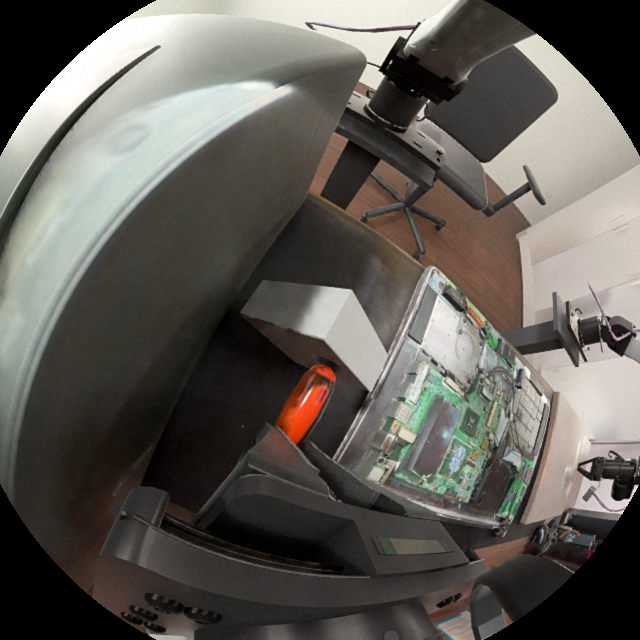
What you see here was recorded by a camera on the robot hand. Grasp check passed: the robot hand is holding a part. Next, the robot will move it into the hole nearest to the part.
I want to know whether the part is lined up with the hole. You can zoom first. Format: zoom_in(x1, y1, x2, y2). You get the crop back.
zoom_in(270, 330, 390, 450)
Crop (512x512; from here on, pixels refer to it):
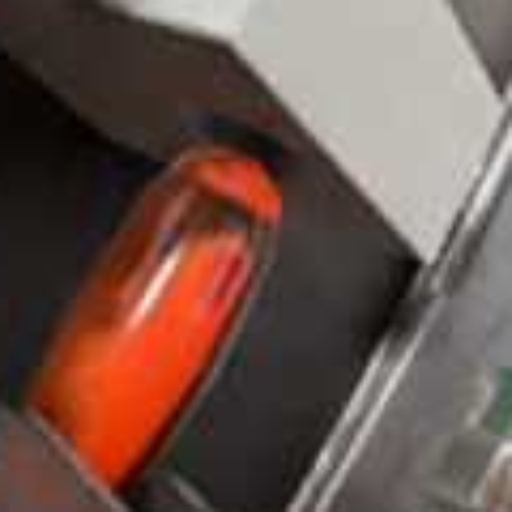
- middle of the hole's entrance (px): (251, 147)
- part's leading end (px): (243, 159)
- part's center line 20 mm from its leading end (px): (164, 301)
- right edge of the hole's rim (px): (322, 185)
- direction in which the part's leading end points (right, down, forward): [0.48, -0.81, 0.33]
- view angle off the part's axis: 79°
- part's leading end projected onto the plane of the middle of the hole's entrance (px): (252, 143)
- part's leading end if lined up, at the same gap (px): (242, 163)
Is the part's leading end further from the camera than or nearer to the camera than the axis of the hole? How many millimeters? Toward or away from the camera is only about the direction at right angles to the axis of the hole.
Unclear from this view: probably between 7.0 mm nearer and 5.0 mm further. A closer look or another angle would help.
